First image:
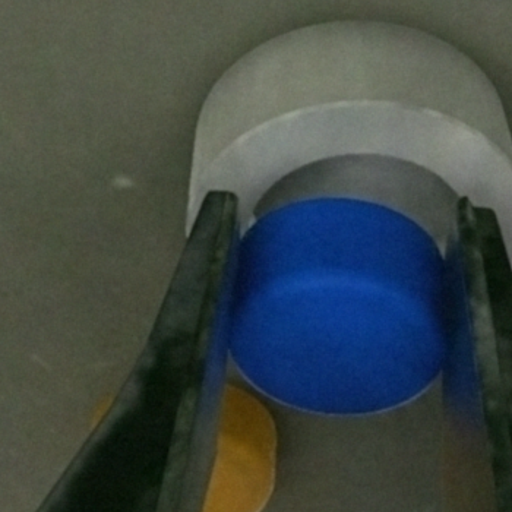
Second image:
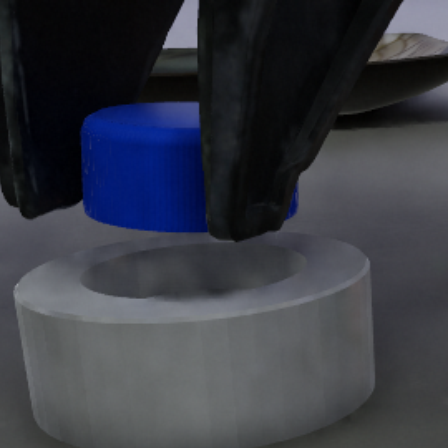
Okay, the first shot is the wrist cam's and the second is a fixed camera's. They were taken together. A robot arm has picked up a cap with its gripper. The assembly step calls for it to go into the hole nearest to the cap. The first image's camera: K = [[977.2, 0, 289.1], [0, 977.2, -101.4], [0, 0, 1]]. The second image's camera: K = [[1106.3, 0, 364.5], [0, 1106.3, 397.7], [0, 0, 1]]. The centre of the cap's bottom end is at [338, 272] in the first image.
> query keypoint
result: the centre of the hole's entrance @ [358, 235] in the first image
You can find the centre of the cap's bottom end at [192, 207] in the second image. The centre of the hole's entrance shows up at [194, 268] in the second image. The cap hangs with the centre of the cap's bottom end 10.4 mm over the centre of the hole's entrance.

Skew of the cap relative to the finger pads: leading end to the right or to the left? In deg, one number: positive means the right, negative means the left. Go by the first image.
0
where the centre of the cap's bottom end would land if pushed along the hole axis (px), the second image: [199, 276]
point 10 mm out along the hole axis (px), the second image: [188, 204]
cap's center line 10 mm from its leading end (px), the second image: [190, 139]
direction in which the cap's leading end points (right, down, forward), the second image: [-0.03, 0.93, 0.37]
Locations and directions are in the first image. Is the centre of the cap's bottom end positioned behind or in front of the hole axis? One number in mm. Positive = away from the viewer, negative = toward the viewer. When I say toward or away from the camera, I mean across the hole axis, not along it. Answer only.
-4.2
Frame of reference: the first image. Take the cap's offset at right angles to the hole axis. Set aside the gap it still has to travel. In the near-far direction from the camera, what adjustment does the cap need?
Move it farther from the camera.
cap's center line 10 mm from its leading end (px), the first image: [336, 332]
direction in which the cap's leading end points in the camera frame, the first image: [0.07, -0.50, 0.86]
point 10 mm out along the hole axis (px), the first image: [362, 288]
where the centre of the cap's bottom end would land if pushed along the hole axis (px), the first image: [335, 217]
